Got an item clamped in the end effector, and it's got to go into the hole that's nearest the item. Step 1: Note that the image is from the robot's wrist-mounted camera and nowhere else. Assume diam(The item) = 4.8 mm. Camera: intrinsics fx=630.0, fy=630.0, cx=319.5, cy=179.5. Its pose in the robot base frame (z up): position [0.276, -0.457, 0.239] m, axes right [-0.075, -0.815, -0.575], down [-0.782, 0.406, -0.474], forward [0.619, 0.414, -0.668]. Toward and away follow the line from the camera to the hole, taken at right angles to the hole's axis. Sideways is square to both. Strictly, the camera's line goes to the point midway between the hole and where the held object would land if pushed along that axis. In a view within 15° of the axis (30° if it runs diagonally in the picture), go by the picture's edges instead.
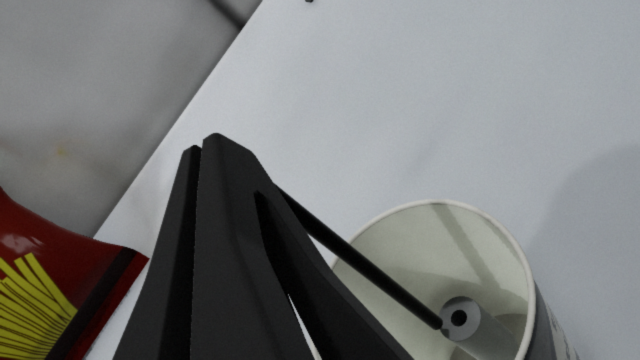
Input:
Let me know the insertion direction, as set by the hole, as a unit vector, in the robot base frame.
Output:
[0.00, 0.00, -1.00]
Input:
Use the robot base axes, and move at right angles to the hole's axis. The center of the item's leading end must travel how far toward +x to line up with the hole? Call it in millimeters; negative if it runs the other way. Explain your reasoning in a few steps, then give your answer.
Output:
Move toward the bottom of the picture ≈ -6.2 mm, along [-0.62, 0.78, 0.00]
Move further from the camera ≈ -2.1 mm, along [0.78, 0.62, 0.00]
x: -6.2 × -0.62 + -2.1 × 0.78 = 2.2 mm
So: 2.2
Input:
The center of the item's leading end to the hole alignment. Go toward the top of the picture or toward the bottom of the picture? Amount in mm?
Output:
6.2 mm up
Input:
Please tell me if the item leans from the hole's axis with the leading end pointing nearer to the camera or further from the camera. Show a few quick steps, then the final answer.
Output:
Leading end at (436, 323)
50 mm back along its center line: (367, 269)
If it were straight, that would be at (360, 269)
The difference has a component of 5.7 px nearer to the camera
At about 2.62 px/mm, that's 5.7 / 2.62 = 2.2 mm
Its rear end leans asin(2.2 / 50) = 3° that way, so its leading end points further from the camera
So: Further
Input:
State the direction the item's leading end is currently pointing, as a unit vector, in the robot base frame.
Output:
[0.02, 0.05, -1.00]
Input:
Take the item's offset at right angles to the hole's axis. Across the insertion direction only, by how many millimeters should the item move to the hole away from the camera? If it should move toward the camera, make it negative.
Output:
-2.1 mm
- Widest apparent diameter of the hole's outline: 17 px
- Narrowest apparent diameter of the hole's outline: 15 px
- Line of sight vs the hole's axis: 31°
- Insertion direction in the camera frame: [0.57, 0.47, 0.67]
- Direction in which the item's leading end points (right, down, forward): [0.53, 0.48, 0.70]
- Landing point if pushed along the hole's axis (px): (444, 329)
